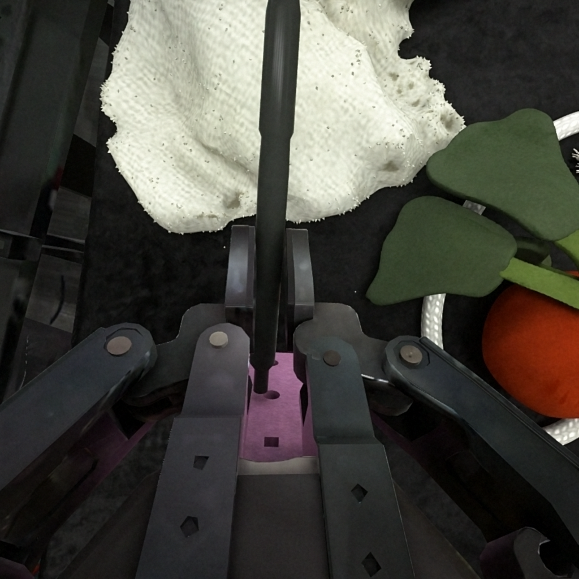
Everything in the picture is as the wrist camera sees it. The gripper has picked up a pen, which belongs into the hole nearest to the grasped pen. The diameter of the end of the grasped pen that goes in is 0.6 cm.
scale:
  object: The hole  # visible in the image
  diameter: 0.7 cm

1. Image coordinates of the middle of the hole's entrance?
(271, 394)
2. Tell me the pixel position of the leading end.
(260, 389)
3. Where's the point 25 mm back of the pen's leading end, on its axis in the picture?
(263, 334)
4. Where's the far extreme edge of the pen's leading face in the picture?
(260, 385)
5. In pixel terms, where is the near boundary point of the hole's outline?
(271, 399)
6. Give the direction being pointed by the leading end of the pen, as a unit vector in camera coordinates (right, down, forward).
[-0.08, 0.93, 0.35]
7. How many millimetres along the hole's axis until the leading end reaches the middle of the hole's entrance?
4.1 mm
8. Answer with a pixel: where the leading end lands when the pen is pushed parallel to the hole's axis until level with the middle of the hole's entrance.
(259, 398)
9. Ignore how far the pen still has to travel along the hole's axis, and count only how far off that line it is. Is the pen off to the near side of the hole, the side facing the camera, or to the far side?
near
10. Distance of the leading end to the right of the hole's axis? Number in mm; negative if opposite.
-4.7
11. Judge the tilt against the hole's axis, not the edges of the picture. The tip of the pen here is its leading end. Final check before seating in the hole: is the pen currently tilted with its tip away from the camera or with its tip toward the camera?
It is tilted with its tip 5° away from the camera.
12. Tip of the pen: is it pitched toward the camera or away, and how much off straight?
Away, 5°
